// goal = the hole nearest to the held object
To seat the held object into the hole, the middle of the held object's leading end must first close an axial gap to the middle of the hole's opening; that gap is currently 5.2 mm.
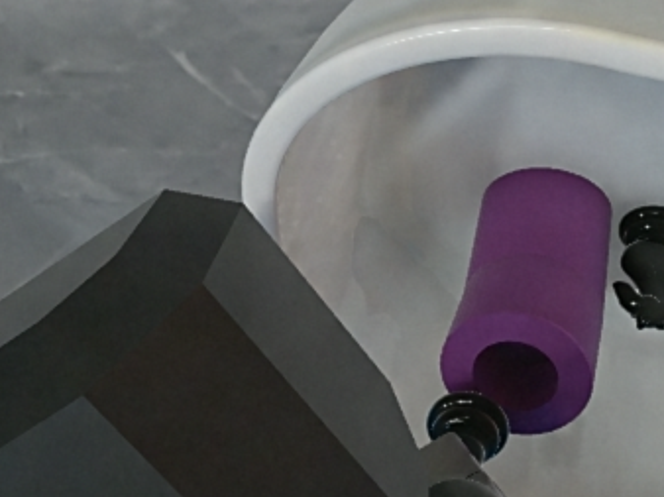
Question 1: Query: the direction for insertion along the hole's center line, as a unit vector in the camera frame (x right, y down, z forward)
[0.21, -0.50, 0.84]
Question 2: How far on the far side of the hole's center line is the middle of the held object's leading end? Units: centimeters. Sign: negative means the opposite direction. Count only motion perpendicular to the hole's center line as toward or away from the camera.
1.21
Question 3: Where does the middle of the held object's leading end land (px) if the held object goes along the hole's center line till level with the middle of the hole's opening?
(473, 407)
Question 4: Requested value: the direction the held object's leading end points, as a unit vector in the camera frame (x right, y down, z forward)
[0.16, -0.46, 0.87]
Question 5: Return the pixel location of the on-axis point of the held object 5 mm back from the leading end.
(465, 436)
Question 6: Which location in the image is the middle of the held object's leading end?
(468, 422)
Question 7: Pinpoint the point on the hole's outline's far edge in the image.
(505, 408)
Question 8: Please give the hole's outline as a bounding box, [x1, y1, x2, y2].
[472, 341, 558, 410]
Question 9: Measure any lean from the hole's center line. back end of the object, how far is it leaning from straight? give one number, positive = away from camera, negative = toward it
-3.2°
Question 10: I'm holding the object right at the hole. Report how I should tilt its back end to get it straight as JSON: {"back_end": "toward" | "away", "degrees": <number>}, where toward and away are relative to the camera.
{"back_end": "away", "degrees": 3.2}
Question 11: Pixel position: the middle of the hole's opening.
(515, 376)
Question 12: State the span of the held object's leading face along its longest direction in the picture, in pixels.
83 px
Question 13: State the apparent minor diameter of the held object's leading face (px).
64 px
